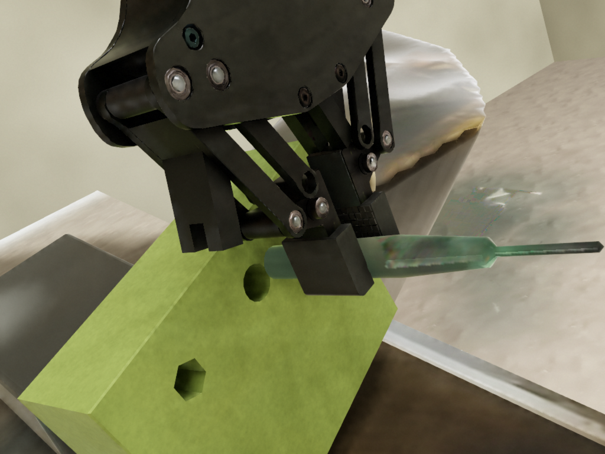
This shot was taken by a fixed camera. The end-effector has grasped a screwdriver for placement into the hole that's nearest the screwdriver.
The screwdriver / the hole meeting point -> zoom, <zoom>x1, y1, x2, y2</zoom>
<zoom>210, 200, 340, 330</zoom>
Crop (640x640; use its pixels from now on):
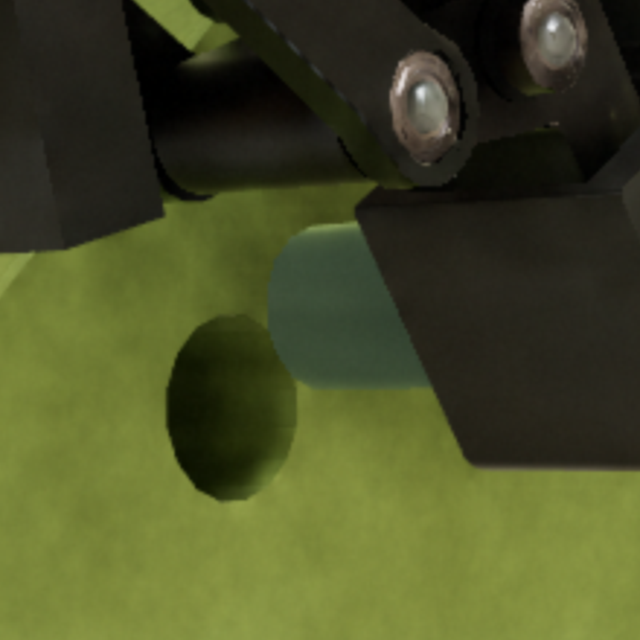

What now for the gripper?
Shift the screwdriver 5.9 mm toward the bottom of the picture. Then slide it straight in.

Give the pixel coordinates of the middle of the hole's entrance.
(233, 408)

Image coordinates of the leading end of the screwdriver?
(310, 308)

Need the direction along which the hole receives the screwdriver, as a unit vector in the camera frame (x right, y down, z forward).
[-0.76, 0.07, 0.64]

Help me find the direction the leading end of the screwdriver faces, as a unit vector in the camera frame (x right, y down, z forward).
[-0.76, 0.07, 0.64]

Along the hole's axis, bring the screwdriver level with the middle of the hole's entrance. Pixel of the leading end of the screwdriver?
(234, 311)

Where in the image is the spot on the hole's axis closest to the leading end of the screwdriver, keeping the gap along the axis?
(309, 406)

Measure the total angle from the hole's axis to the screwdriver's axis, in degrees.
0
